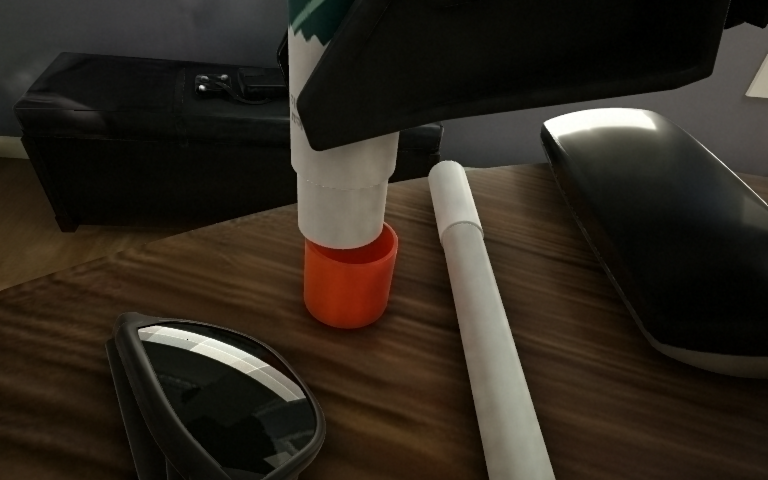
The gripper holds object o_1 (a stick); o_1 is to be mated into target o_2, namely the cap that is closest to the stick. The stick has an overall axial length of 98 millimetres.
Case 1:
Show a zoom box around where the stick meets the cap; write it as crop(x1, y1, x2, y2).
crop(110, 0, 540, 430)
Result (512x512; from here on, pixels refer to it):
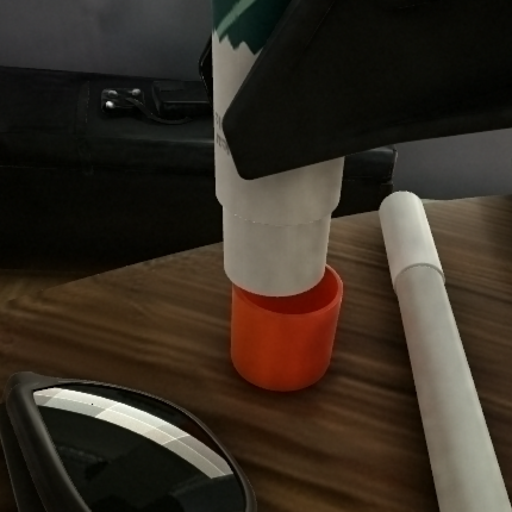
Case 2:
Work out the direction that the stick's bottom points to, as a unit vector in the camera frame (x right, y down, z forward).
[-0.09, 0.79, 0.61]
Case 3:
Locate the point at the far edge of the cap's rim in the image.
[290, 253]
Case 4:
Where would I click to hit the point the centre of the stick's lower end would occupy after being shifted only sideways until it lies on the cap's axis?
[290, 264]
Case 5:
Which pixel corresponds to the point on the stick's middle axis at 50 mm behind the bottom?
[285, 45]
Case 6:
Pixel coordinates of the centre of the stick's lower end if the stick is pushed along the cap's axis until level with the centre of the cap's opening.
[273, 282]
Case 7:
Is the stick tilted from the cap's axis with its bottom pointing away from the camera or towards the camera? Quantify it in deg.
away, 1°
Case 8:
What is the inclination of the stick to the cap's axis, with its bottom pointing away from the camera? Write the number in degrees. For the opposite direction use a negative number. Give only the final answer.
+1
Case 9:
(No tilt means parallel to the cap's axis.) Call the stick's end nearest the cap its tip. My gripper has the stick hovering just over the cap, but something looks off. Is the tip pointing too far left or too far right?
Too far right.
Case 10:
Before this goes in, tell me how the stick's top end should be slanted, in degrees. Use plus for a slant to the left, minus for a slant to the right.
-2°
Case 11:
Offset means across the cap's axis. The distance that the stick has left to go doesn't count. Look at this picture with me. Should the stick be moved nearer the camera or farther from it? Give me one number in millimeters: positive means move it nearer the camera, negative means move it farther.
-0.9 mm
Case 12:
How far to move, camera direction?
0.9 mm away from the camera.
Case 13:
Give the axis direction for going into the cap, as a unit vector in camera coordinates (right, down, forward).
[-0.12, 0.79, 0.60]
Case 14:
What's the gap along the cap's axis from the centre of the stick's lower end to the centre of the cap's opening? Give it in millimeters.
5.3 mm
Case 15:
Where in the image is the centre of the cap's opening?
[288, 282]
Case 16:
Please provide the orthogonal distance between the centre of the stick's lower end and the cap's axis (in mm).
3.7 mm
